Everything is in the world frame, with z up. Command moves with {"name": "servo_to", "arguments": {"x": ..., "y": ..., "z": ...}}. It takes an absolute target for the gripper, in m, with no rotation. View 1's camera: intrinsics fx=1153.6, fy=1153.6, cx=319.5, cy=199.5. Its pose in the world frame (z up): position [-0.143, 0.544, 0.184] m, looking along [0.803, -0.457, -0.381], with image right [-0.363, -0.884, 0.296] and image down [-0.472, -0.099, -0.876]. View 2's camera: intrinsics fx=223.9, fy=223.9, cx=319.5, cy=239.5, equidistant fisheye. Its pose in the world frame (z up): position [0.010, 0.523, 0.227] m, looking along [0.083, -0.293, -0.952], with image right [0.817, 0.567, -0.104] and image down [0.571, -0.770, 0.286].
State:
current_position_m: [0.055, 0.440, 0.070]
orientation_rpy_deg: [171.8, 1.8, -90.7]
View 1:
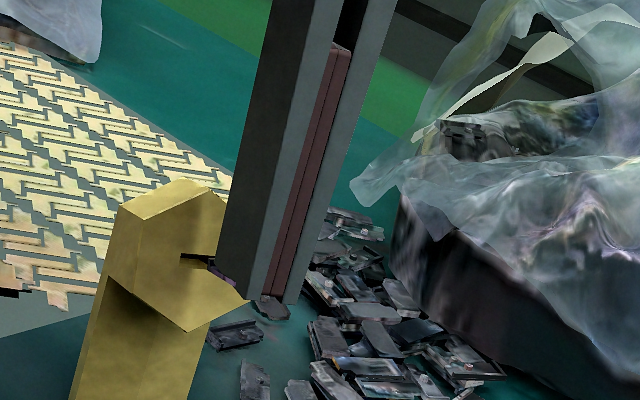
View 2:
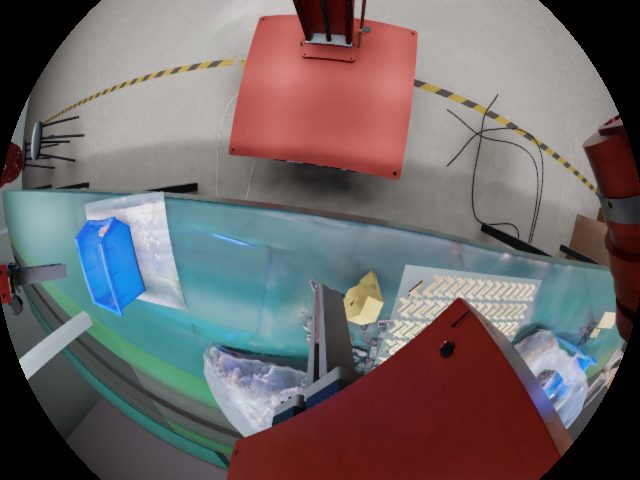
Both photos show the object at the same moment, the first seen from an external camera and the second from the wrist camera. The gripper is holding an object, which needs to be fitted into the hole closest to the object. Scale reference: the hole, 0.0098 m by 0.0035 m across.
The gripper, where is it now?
[0.055, 0.440, 0.070]

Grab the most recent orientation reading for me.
[171.8, 1.8, -90.7]
